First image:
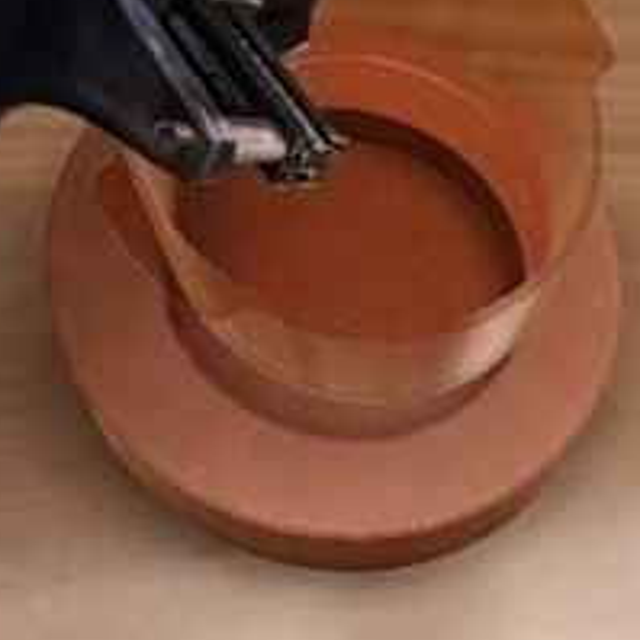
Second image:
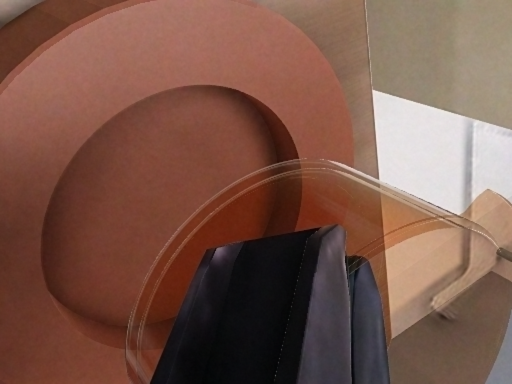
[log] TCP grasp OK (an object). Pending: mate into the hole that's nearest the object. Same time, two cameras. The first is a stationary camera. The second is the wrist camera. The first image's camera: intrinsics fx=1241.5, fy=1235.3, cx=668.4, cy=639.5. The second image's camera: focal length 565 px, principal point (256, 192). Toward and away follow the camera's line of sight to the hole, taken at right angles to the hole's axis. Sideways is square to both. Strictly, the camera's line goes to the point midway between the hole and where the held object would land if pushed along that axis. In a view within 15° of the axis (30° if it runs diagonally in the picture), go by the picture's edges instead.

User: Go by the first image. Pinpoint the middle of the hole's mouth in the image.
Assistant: (348, 270)

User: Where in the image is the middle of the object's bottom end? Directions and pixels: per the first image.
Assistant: (366, 223)

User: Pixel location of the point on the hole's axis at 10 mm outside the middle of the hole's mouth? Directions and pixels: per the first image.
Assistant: (348, 249)

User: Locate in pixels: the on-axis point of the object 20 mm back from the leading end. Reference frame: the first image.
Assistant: (367, 172)

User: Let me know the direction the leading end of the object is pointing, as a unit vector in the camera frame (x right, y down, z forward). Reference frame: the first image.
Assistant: [-0.25, 0.16, 0.96]

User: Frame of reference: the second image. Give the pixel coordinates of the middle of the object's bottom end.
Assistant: (269, 301)

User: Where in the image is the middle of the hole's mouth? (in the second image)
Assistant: (188, 226)

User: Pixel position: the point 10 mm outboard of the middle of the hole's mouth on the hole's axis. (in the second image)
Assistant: (205, 242)

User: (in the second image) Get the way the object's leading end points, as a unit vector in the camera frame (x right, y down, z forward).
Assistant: [-0.56, -0.39, 0.73]

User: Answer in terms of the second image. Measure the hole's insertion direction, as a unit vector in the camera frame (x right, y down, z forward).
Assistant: [-0.56, -0.37, 0.74]

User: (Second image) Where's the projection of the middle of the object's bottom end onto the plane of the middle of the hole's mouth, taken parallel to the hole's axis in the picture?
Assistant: (202, 241)

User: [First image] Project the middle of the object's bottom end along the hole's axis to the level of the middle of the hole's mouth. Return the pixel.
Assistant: (363, 298)

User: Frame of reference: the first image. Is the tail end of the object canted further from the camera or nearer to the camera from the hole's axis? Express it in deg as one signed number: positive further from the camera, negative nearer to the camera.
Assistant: -1

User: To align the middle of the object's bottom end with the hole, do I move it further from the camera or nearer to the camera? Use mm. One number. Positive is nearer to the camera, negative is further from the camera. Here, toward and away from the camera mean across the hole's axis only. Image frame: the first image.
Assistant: -6.7

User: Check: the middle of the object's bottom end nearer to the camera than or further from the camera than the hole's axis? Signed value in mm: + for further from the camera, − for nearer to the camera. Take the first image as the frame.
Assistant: -6.7

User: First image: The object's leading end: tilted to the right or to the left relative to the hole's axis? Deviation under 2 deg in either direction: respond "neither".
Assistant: neither

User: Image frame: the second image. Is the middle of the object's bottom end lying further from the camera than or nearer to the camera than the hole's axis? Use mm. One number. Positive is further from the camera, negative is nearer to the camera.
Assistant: 7.7

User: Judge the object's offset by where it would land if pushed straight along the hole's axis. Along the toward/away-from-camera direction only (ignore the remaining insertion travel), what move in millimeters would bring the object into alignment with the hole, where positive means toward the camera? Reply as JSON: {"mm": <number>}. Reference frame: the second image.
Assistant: {"mm": 7.7}
